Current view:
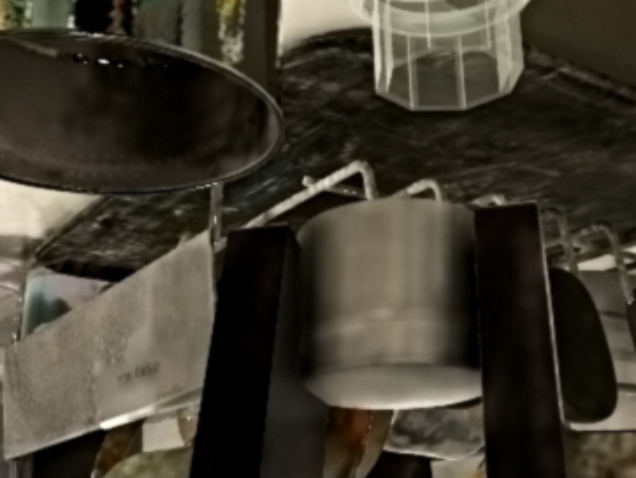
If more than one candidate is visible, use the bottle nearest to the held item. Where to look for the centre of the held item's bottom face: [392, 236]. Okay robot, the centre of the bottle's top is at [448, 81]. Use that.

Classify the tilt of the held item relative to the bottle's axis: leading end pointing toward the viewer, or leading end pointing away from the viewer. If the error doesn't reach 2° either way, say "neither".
Away

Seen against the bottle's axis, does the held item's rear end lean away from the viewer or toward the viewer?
Toward

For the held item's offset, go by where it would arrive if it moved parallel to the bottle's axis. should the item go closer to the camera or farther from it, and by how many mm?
closer to the camera, 4 mm

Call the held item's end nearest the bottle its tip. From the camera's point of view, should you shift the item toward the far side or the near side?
The near side

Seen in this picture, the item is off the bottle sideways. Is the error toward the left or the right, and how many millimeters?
Toward the left, 8 mm
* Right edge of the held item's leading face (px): [488, 231]
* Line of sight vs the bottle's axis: 63°
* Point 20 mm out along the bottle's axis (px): [457, 239]
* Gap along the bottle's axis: 18 mm
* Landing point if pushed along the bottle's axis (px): [386, 100]
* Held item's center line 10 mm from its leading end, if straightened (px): [396, 317]
